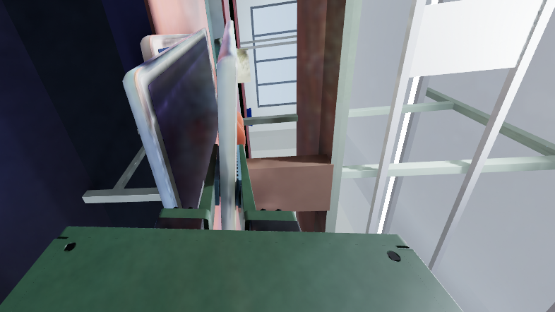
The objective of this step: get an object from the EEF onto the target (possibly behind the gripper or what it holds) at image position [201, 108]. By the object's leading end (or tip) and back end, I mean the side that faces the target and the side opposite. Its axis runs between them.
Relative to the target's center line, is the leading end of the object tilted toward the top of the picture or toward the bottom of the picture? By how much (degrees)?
5° up
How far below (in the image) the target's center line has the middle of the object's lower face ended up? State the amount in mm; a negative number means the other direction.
-2.0
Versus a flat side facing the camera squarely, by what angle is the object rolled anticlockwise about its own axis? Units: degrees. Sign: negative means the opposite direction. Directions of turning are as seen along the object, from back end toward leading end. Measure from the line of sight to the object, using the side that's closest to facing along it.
24
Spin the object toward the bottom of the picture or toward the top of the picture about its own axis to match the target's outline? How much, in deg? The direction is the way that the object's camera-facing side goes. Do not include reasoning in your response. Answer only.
1° up
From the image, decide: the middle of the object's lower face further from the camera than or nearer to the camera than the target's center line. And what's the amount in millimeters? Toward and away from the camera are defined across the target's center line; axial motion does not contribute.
Hard to tell from this view: somewhere between 17.0 mm nearer and 9.0 mm further. A closer look or another angle would help.
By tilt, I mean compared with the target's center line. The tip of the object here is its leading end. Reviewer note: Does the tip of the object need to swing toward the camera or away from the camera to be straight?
The tip needs to swing 5° away from the camera.
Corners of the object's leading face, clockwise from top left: (226, 21), (227, 115), (222, 266), (215, 63)
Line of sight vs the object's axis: 88°
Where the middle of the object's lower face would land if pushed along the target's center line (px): (199, 107)
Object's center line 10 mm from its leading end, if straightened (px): (232, 104)
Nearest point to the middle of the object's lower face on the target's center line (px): (226, 106)
